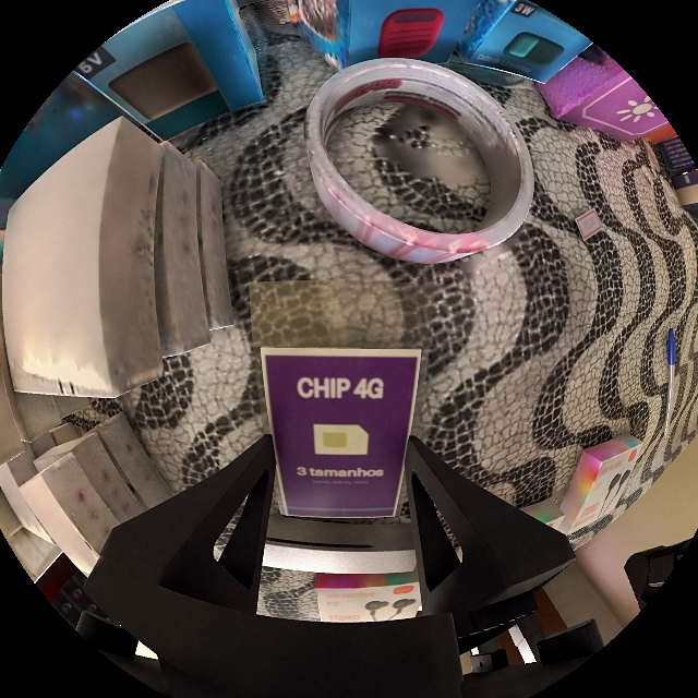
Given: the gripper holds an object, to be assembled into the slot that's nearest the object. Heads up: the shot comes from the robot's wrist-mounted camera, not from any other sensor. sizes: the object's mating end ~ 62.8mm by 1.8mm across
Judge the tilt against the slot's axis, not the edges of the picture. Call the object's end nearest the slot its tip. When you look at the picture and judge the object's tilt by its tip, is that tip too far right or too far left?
The tip is too far right.
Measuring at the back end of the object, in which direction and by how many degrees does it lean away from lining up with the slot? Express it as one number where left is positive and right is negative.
+3°
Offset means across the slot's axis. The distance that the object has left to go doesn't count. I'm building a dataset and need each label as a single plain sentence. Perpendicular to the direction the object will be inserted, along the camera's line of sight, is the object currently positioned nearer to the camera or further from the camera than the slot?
It is positioned further from the camera.
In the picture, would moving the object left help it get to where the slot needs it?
Yes
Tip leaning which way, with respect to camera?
Away from the camera.
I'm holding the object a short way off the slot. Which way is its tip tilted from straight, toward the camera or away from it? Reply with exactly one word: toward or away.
away
